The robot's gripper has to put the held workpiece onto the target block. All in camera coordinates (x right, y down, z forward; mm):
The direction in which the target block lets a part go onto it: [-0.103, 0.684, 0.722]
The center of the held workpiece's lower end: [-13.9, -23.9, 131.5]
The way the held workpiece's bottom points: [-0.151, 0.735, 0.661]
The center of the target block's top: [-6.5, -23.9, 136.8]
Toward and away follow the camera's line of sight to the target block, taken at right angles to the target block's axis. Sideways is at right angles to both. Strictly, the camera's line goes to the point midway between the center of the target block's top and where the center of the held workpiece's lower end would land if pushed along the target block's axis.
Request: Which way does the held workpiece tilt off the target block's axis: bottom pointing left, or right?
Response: left
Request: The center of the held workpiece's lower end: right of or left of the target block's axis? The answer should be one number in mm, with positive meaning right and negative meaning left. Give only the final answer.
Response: -7.8
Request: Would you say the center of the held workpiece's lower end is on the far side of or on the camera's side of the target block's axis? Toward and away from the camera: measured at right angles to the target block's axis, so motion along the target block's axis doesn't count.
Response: camera's side
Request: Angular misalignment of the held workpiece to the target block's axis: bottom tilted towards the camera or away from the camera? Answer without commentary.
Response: towards
